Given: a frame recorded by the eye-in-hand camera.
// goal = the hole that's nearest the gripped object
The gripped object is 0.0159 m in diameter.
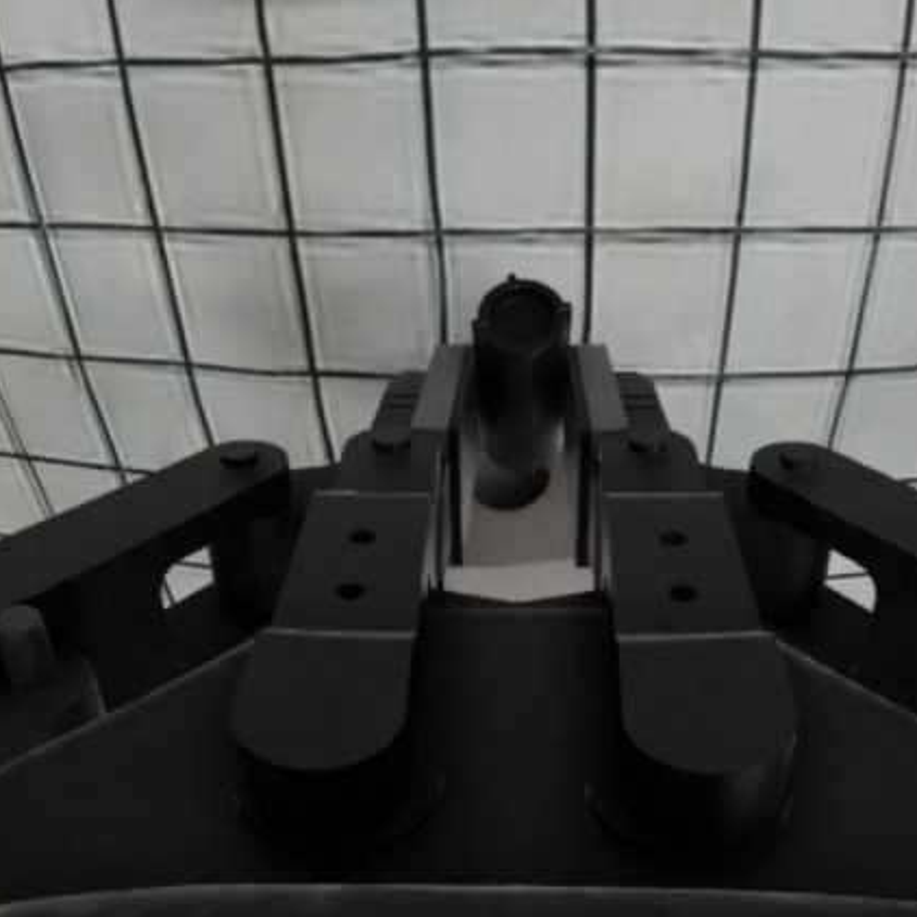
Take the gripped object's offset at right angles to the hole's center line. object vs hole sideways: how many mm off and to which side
4.2 mm, right
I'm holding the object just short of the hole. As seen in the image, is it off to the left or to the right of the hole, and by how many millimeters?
To the right, 4.2 mm
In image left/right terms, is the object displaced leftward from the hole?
No
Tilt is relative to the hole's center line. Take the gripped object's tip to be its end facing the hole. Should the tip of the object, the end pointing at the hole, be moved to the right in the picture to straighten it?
Yes
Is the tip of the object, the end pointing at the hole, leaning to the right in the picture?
No
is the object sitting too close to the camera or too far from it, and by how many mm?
too close to the camera, 2.7 mm
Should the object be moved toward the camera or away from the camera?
away from the camera
